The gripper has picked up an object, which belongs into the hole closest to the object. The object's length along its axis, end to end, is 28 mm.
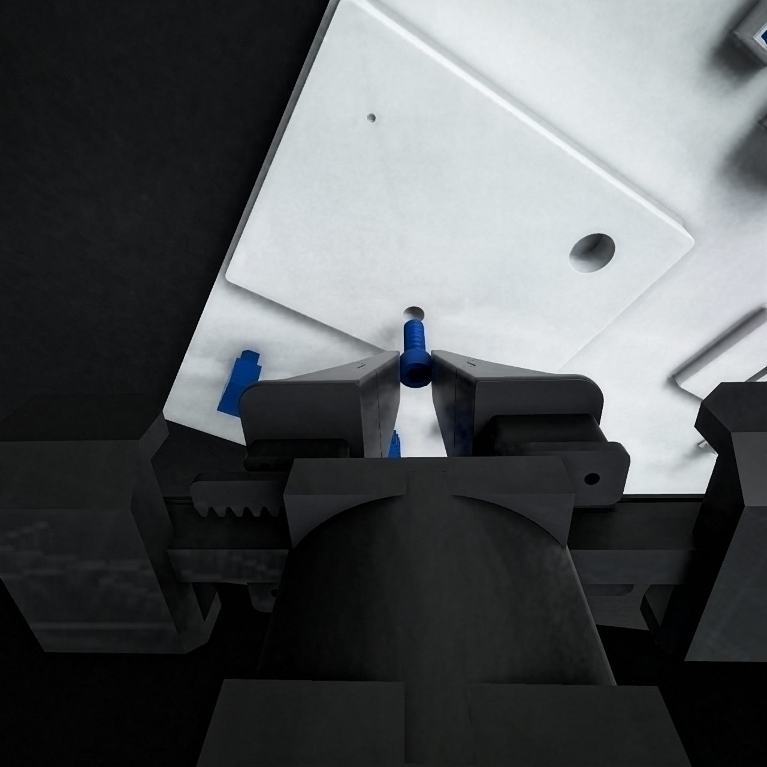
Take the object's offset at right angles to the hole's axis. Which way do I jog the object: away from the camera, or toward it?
away
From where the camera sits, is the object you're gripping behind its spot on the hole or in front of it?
In front
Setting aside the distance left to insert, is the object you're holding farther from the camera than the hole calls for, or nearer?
Nearer
